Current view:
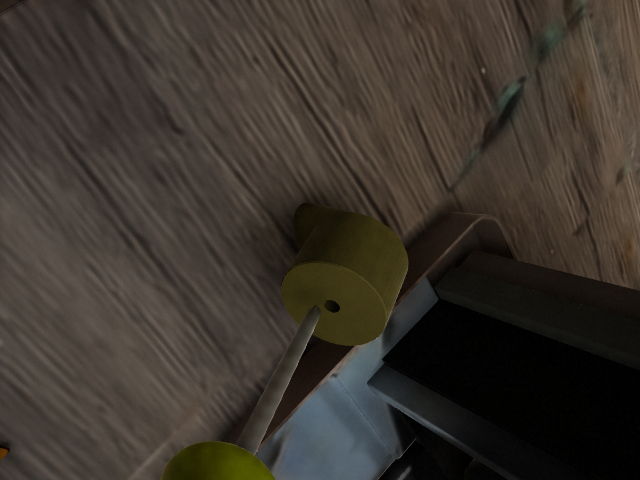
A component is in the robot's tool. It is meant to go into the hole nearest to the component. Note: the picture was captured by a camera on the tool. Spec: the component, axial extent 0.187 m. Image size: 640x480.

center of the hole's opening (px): (331, 306)
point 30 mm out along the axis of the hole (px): (300, 368)
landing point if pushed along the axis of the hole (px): (320, 300)
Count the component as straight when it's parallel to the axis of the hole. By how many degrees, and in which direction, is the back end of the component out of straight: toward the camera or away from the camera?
26°, toward the camera
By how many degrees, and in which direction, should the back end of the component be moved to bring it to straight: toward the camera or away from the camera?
26°, away from the camera
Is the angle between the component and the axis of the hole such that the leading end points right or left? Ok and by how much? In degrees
left, 1°
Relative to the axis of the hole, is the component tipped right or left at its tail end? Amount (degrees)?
right, 1°
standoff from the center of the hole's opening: 3.4 mm
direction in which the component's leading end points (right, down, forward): [0.18, -0.26, 0.95]
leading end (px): (317, 306)
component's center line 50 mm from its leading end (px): (283, 373)
